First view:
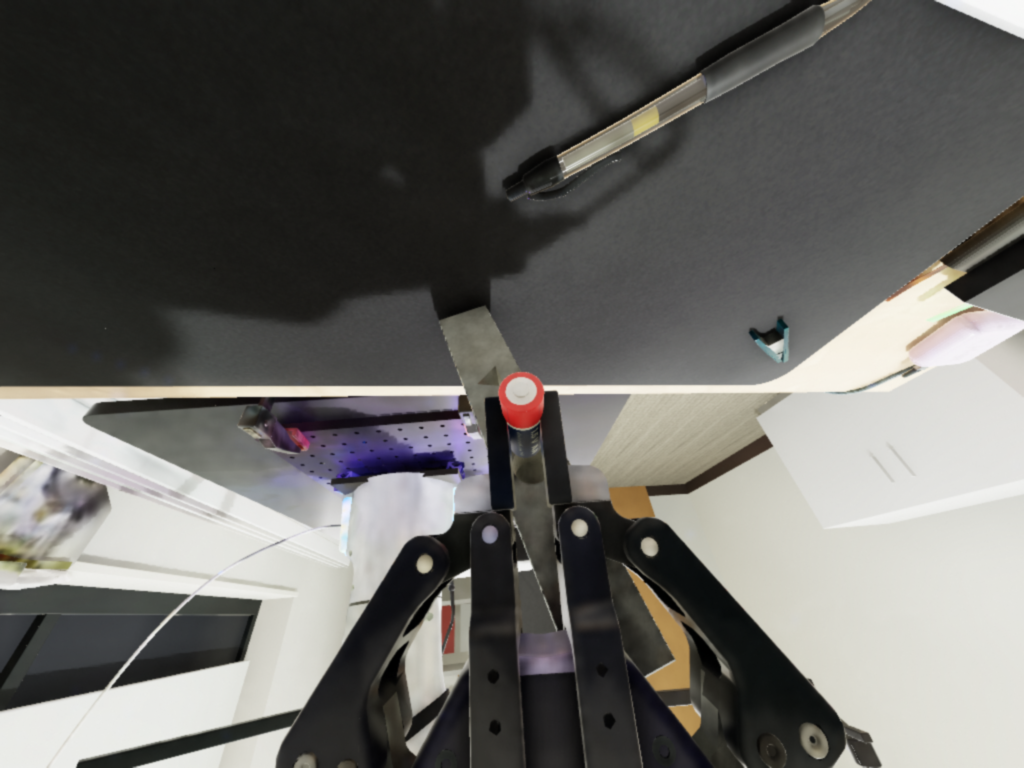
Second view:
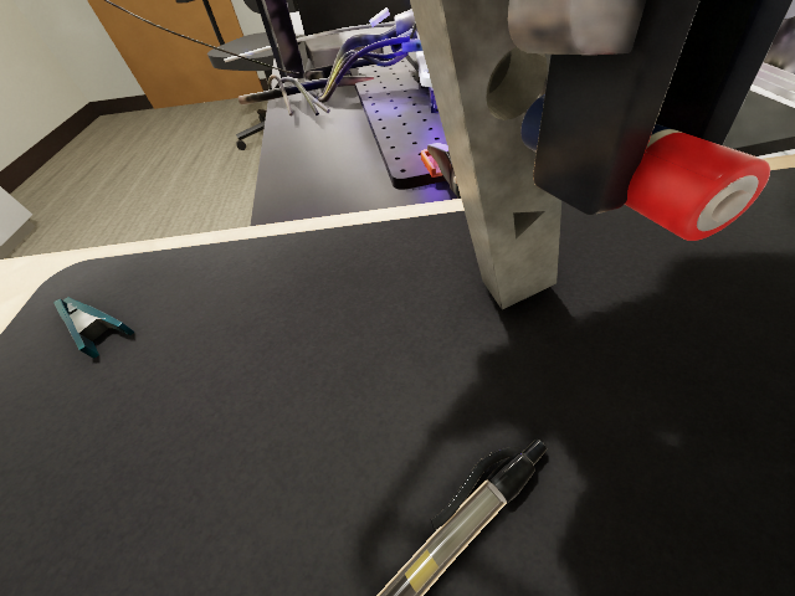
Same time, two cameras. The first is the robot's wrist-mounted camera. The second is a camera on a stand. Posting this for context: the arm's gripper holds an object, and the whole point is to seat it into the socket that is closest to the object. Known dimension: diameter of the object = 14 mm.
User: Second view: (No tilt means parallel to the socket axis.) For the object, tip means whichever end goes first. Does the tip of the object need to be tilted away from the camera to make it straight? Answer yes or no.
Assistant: no
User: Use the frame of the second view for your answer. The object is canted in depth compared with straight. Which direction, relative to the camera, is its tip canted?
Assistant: Away from the camera
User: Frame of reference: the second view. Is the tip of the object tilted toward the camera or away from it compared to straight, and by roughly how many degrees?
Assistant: Away from the camera, 4°
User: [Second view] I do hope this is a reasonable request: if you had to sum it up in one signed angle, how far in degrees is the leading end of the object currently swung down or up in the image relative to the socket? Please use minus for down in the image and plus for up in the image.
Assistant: -5°
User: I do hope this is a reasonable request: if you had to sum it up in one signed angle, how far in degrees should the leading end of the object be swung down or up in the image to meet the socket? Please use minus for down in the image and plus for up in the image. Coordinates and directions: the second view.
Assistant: +5°
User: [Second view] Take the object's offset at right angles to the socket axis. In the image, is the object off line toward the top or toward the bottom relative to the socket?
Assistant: Toward the bottom
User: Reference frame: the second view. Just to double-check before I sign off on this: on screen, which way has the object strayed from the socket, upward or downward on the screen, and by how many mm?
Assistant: Downward, 3.6 mm
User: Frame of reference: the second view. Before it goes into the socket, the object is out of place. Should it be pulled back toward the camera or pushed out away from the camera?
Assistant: Pulled back
